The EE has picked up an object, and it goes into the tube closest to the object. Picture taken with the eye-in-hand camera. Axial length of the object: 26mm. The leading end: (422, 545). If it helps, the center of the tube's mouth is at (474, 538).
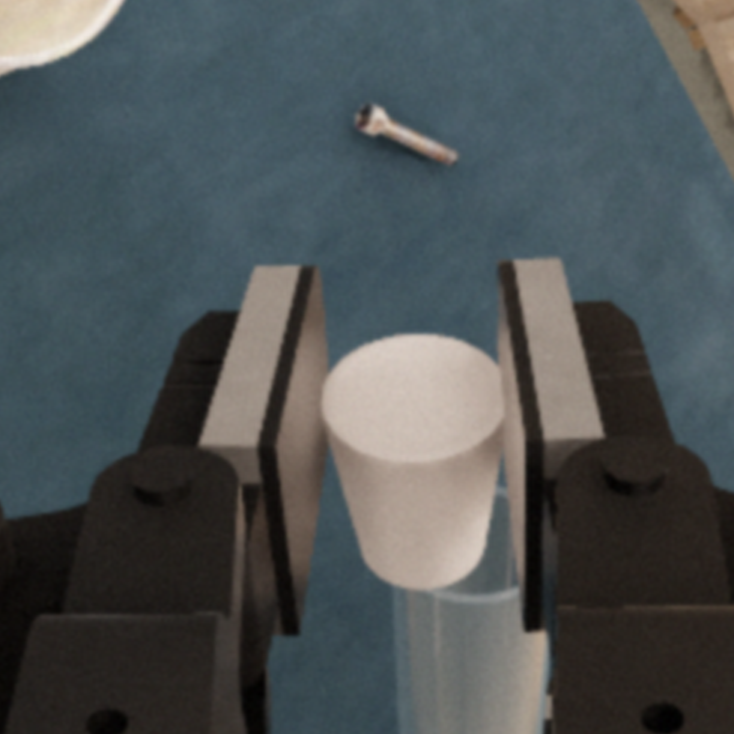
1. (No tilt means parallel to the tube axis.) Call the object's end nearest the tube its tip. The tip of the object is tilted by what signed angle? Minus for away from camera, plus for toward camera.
-5°
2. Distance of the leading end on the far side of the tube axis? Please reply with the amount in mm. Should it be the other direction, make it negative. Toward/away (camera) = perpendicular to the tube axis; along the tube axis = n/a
-2
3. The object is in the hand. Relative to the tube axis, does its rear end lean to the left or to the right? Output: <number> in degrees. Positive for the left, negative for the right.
1
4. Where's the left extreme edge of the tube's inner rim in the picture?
(399, 538)
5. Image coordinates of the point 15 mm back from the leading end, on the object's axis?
(418, 462)
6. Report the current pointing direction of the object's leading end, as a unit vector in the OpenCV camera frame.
[0.02, 0.87, 0.50]
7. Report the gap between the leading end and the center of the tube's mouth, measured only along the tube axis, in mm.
1
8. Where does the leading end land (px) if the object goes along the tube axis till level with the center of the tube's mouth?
(423, 549)
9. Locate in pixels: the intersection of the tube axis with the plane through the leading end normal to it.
(474, 533)
